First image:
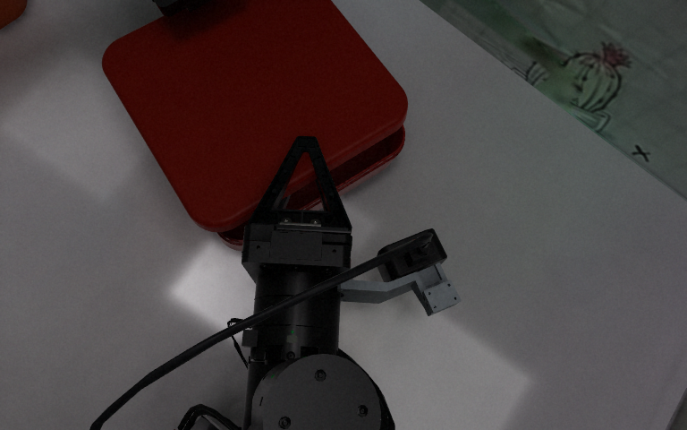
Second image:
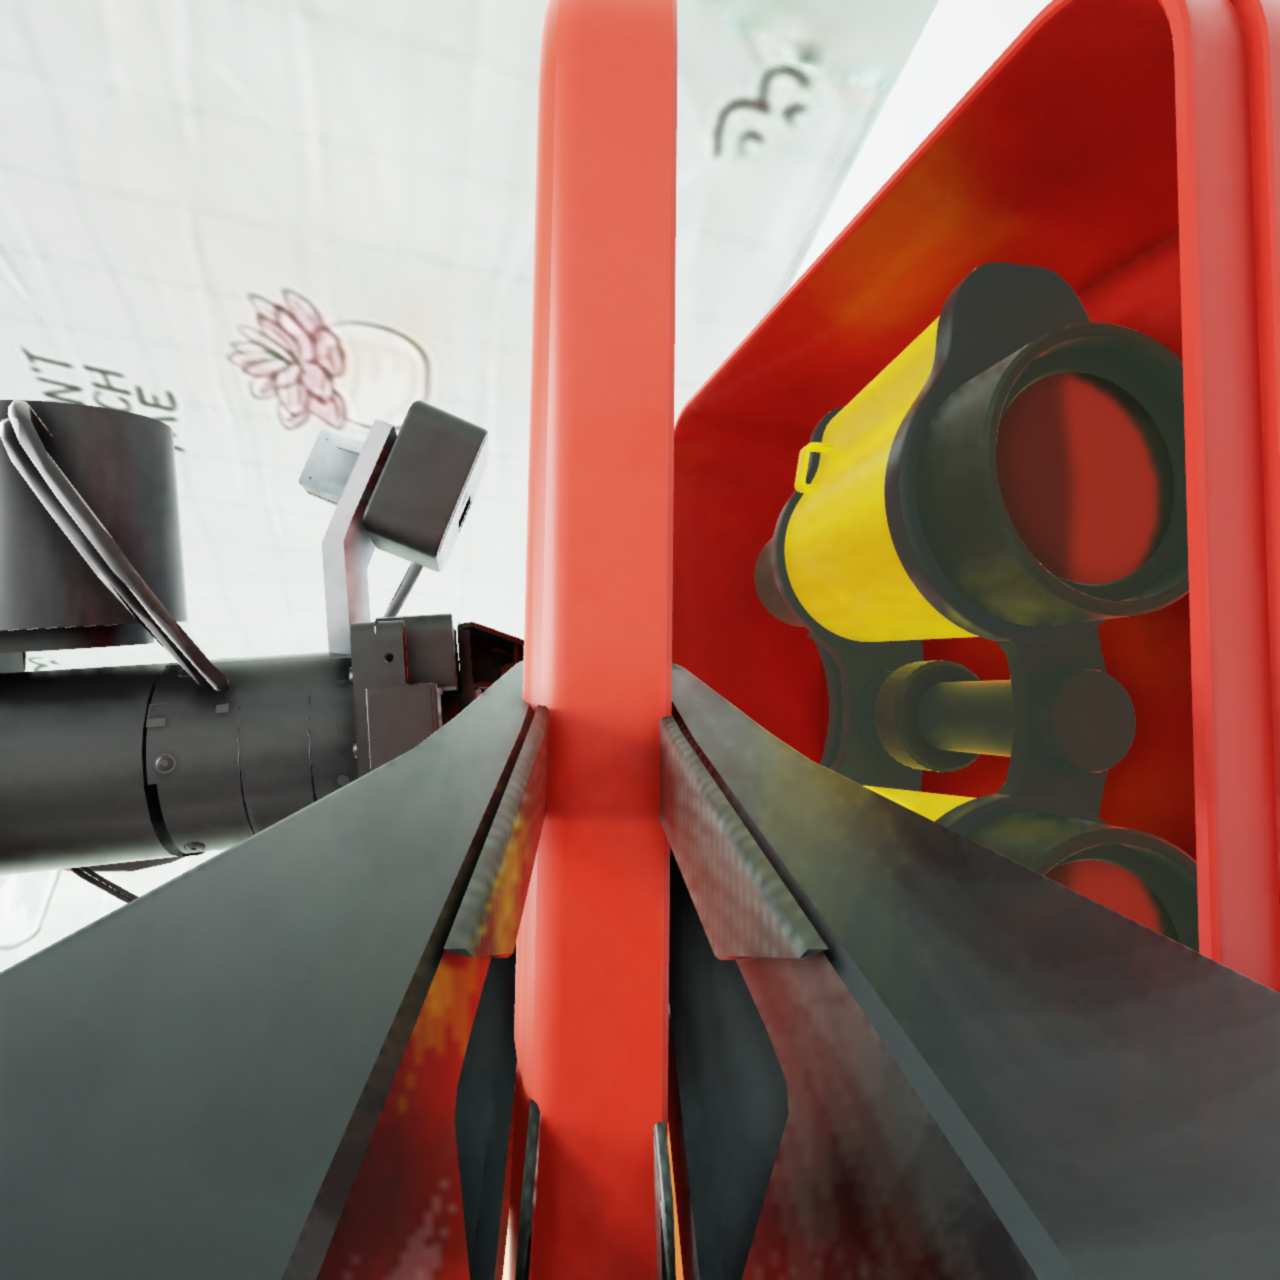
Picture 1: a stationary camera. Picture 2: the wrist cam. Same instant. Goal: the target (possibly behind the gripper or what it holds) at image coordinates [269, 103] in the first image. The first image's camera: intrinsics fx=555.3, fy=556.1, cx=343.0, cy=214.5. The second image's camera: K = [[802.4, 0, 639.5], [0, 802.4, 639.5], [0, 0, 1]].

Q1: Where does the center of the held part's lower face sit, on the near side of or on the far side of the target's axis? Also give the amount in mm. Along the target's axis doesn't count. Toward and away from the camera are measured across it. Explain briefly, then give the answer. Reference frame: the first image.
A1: The first image: leading end at [254, 88], target at [269, 103]
The second image: leading end at [642, 748], target at [785, 706]
Let g be the gap along the axis, d the offset away from the first image's camera, and s the offset to the right in the first image
s ≈ -12.2 mm
In the first image it looks 10.3 mm out along the axis: 0.34 g + 0.94 d + 0.04 s = 10.3
In the second image it looks 27.8 mm out along the axis: 0.9 g + 0.37 d - 0.23 s = 27.8
Solving: g = 27.1 mm, d = 1.7 mm
=> 1.7 mm to the far side

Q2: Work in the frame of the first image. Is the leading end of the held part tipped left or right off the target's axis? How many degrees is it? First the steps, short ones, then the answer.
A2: Leading end at [254, 88]
10 mm back along its center line: [252, 81]
If it were straight, that would be at [254, 83]
The difference has a component of 2.1 px left
At about 1.34 px/mm, that's 2.1 / 1.34 = 1.6 mm
Its tail end leans asin(1.6 / 10) = 9° that way, so its leading end points right
=> 9° right

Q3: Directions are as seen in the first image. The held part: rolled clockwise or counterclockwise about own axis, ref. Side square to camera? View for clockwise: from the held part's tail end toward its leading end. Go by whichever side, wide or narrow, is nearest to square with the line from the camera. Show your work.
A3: Across its leading end, its midline runs from [148, 146] to [352, 34]
Square to the camera, that would run from [137, 118] to [366, 59]
So it's rolled about 17° counterclockwise
=> Counterclockwise

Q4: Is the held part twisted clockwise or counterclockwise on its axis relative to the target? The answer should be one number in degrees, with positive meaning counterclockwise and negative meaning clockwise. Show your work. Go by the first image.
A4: Across its leading end, its midline runs from [148, 146] to [352, 34]
Matched to the target, that would run from [148, 147] to [352, 34]
So it's rolled about 0°
=> 0

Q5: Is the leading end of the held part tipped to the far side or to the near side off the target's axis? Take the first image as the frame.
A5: Near side

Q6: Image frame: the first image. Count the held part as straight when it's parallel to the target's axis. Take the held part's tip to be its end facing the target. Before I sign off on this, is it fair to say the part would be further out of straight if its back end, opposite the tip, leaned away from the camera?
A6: Yes

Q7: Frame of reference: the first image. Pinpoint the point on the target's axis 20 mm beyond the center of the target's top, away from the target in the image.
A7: [270, 94]

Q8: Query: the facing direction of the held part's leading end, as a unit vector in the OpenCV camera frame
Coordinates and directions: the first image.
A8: [0.01, 0.35, 0.94]

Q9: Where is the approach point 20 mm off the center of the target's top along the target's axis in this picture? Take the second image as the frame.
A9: [691, 702]

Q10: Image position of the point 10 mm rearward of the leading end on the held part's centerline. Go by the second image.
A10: [592, 748]

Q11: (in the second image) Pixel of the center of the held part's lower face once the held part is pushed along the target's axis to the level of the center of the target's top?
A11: [767, 751]

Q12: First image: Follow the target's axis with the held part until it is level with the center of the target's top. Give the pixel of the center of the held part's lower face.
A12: [254, 101]

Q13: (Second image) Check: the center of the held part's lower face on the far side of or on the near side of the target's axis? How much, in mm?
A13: 7.9 mm to the far side

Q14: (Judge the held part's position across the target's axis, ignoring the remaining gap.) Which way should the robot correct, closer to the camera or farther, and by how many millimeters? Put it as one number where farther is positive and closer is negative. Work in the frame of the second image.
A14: -7.9 mm

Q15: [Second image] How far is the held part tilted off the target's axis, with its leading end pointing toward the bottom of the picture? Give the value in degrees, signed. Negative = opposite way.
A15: -1

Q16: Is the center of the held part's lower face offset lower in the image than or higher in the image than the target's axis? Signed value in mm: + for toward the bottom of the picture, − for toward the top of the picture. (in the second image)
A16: 9.4
